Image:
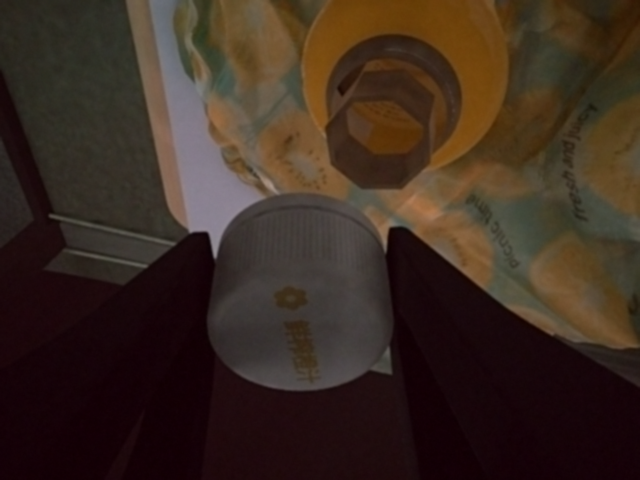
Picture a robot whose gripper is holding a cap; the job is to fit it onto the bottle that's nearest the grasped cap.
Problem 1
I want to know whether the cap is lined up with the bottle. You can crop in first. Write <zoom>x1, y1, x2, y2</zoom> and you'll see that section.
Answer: <zoom>170, 20, 520, 370</zoom>
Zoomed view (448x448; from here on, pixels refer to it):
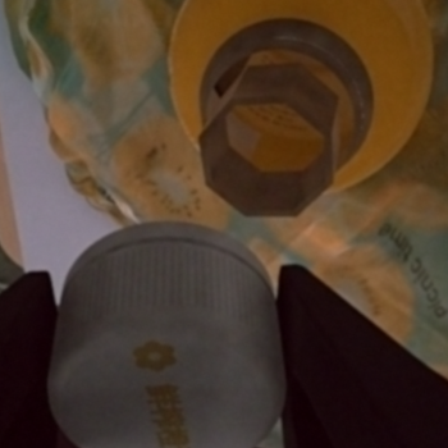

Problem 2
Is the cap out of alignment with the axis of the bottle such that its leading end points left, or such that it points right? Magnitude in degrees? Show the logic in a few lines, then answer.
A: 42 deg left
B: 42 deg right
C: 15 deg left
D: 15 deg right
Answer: Leading end at (168, 306)
10 mm back along its center line: (168, 355)
If it were straight, that would be at (148, 353)
The difference has a component of 19.3 px right
At about 7.38 px/mm, that's 19.3 / 7.38 = 2.6 mm
Its rear end leans asin(2.6 / 10) = 15° that way, so its leading end points left
=> C

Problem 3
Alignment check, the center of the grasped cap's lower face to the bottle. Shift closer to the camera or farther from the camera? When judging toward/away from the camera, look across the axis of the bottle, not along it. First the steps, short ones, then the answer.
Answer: Leading end at (168, 306), bottle at (265, 160)
Gap along the axis ≈ 36.6 mm
Pushed straight on, it lands at (222, 184)
Its miss has a component of 38.5 px farther from the camera
Scale that way ≈ 4.73 px/mm
Offset = 38.5 / 4.73 = 8.1 mm
=> Closer
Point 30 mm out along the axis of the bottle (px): (231, 254)
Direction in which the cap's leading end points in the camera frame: [-0.02, -0.64, 0.77]
